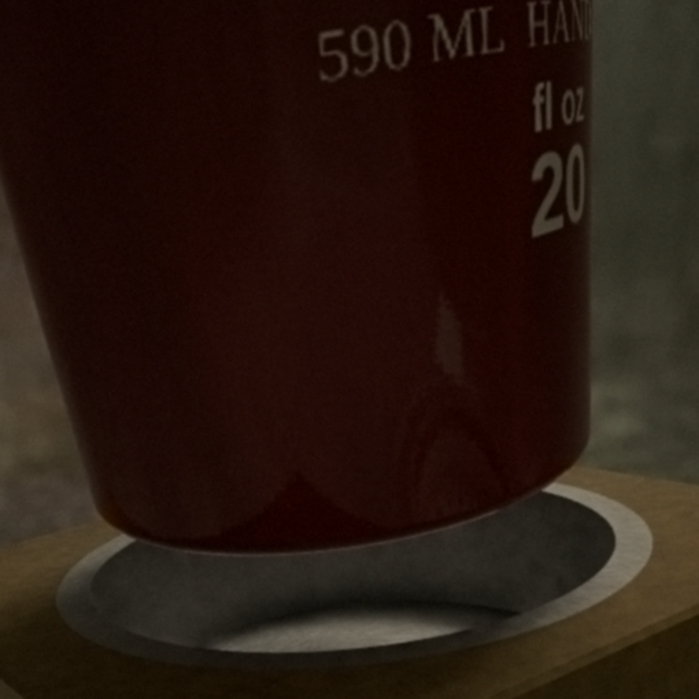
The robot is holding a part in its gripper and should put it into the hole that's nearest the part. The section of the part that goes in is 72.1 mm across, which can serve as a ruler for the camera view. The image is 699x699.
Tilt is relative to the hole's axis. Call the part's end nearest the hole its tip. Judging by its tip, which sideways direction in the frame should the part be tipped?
Left
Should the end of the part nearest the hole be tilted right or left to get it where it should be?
left
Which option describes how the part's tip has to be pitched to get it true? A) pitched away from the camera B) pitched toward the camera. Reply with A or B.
B
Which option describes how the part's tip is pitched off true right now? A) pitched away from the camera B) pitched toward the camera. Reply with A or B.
A
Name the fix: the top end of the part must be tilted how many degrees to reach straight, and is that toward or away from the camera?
4 degrees away from the camera
